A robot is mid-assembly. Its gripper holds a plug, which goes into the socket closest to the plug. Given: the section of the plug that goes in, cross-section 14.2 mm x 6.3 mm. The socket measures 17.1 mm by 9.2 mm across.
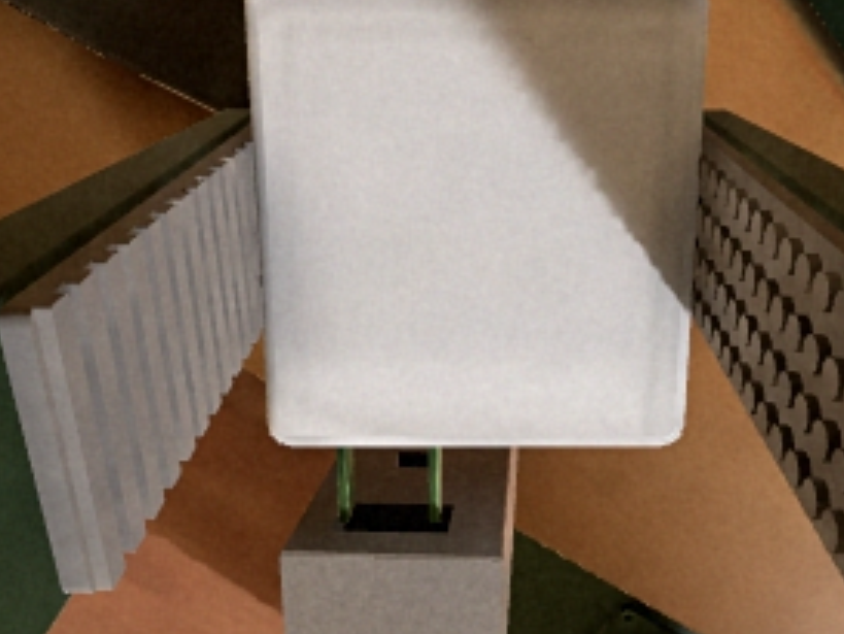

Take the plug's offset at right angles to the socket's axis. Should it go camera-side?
No.
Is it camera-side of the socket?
Yes.
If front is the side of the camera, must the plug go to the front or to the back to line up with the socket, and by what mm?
To the back, 2.6 mm.
